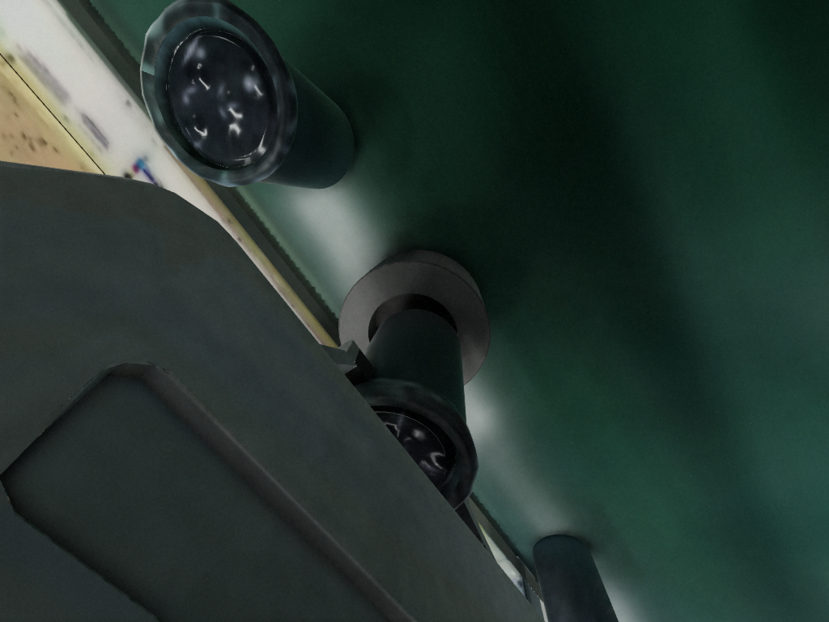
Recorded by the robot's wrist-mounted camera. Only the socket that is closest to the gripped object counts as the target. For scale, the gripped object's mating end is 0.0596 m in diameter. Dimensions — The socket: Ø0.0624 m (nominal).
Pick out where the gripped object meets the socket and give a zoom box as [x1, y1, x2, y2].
[260, 250, 500, 490]
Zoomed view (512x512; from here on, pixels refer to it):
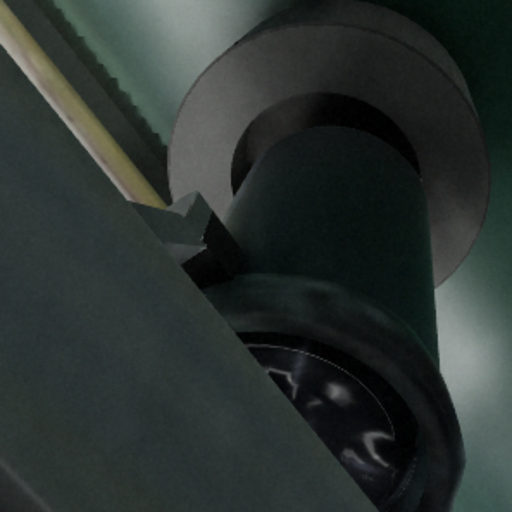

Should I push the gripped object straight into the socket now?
Not yet. Move the gripped object 0.52 cm left and 0.55 cm to the near side. Then push it straight in.

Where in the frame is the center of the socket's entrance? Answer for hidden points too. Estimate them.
[324, 184]

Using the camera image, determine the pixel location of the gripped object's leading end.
[334, 209]

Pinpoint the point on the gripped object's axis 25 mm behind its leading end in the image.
[325, 250]

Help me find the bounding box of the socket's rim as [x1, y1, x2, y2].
[230, 92, 421, 267]

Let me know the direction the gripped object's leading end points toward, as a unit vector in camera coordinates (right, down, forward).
[0.12, -0.34, 0.93]

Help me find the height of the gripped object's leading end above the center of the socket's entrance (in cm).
0.44

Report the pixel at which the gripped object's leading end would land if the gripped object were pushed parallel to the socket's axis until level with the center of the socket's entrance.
[336, 203]
